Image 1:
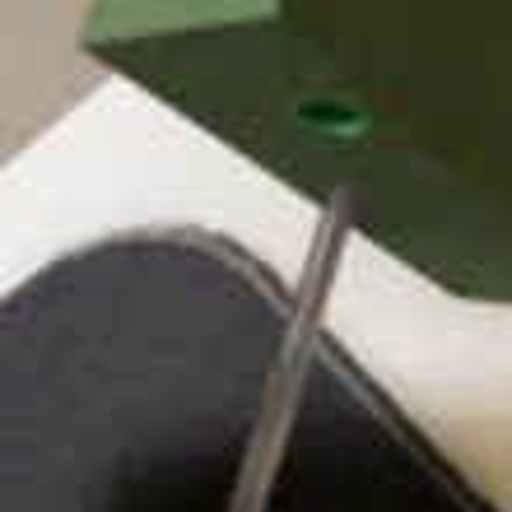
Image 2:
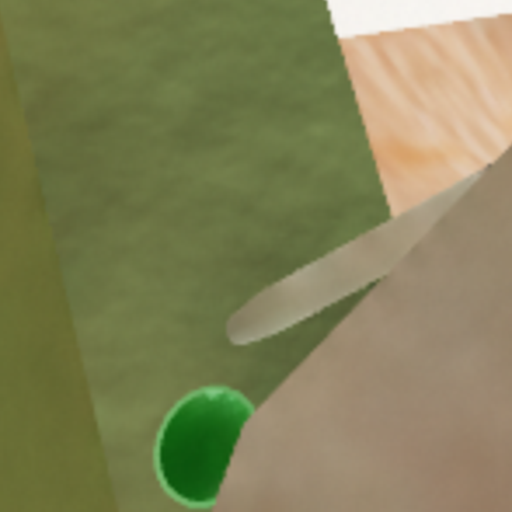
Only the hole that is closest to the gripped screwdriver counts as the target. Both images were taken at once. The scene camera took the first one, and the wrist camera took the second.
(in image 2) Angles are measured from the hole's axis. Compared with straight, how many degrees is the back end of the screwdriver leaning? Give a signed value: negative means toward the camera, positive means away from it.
+2°

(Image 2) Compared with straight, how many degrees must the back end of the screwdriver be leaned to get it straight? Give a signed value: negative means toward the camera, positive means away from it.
-2°

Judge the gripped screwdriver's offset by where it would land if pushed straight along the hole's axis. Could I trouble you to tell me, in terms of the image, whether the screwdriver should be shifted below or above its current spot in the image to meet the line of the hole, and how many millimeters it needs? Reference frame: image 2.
Below, 6.2 mm

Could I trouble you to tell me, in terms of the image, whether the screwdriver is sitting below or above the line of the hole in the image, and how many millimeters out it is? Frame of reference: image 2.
Above, 6.2 mm

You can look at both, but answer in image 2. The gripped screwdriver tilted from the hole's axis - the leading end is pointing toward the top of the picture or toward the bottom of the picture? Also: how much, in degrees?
0°

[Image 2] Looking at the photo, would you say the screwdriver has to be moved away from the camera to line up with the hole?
No

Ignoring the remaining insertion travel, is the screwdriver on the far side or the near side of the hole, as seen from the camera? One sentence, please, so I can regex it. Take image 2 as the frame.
It is on the far side.

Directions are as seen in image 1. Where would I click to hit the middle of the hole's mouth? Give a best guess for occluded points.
(330, 117)

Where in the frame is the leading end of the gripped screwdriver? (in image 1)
(347, 176)

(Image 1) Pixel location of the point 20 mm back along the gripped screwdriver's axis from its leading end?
(288, 373)

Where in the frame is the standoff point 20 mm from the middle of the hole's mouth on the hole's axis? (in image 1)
(272, 323)

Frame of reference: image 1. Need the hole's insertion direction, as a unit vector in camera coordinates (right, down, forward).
[0.28, -0.91, 0.32]

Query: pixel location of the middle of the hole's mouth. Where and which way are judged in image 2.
(209, 445)

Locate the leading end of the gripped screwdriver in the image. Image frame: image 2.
(228, 334)

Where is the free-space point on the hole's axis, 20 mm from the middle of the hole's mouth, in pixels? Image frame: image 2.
(380, 359)

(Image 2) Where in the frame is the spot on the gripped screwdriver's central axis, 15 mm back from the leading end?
(359, 262)

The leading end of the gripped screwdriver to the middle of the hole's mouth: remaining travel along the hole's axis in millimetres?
3.3 mm

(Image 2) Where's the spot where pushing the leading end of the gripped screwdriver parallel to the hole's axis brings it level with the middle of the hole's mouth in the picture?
(202, 348)

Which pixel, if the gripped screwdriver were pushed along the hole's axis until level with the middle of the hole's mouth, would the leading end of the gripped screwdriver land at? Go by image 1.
(356, 146)

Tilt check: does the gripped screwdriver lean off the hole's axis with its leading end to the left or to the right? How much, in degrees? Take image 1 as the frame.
Right, 1°

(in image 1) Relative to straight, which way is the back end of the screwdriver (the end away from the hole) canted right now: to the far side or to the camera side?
Far side

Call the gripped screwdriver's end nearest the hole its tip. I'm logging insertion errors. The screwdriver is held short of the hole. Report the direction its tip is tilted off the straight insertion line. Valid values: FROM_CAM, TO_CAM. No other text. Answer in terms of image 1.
TO_CAM
